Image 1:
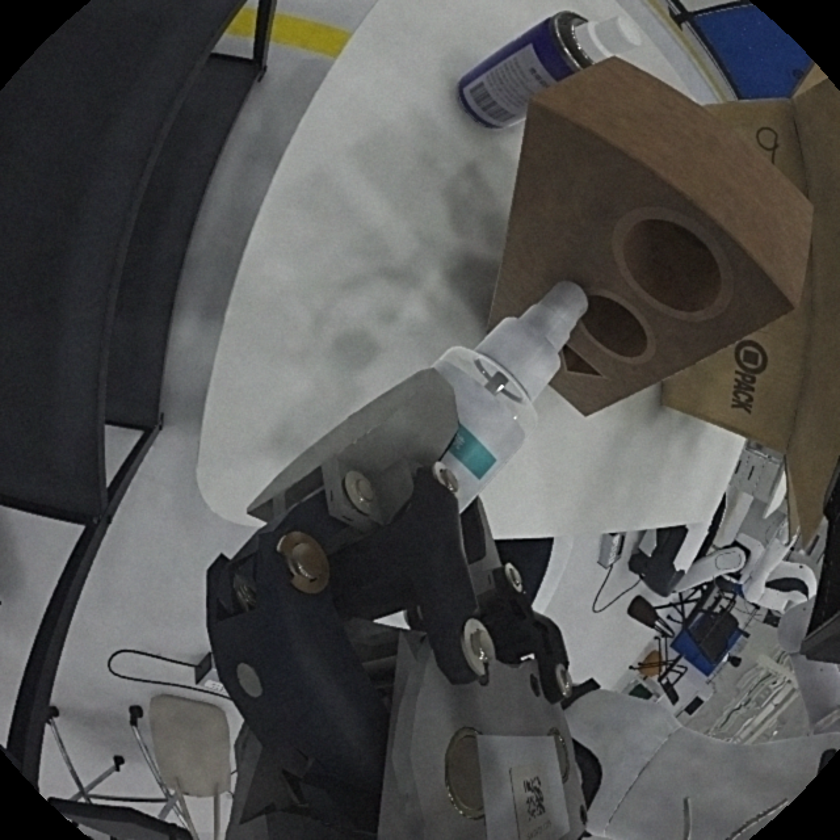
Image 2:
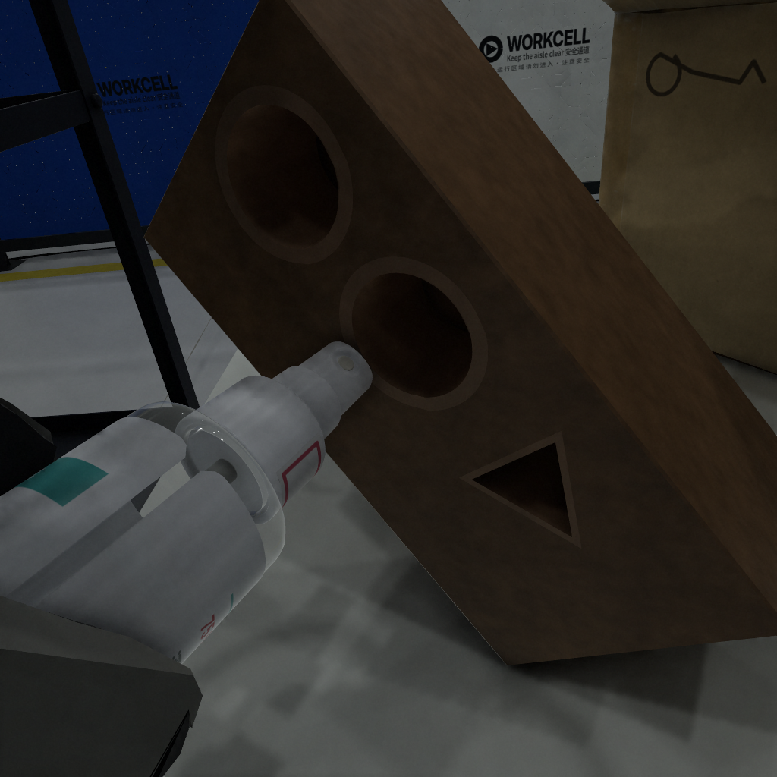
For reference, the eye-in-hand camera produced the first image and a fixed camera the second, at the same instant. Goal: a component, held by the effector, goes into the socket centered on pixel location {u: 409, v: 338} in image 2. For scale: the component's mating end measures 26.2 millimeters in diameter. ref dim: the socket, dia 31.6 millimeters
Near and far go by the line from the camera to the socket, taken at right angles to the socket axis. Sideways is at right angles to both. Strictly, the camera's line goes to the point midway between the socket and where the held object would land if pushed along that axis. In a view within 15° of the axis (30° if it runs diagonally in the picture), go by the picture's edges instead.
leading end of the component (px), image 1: [573, 294]
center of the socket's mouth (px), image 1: [612, 327]
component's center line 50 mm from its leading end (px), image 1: [489, 390]
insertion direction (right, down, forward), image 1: [0.67, -0.74, 0.05]
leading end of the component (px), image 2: [349, 365]
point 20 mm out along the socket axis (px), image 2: [361, 380]
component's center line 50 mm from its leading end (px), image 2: [202, 490]
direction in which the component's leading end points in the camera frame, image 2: [0.52, -0.50, 0.69]
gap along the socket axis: 2.3 mm
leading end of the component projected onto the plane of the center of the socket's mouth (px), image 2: [354, 361]
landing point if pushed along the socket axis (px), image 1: [576, 291]
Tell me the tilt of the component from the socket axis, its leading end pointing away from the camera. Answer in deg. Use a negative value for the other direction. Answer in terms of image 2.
-1
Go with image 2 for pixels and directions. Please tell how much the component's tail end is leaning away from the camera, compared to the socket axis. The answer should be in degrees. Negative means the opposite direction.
1
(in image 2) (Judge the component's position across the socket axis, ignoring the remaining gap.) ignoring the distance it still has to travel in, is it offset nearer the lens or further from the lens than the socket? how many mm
further from the lens, 19.0 mm
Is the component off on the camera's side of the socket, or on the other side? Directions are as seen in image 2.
the other side
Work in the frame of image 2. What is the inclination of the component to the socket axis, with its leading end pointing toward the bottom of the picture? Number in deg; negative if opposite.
0
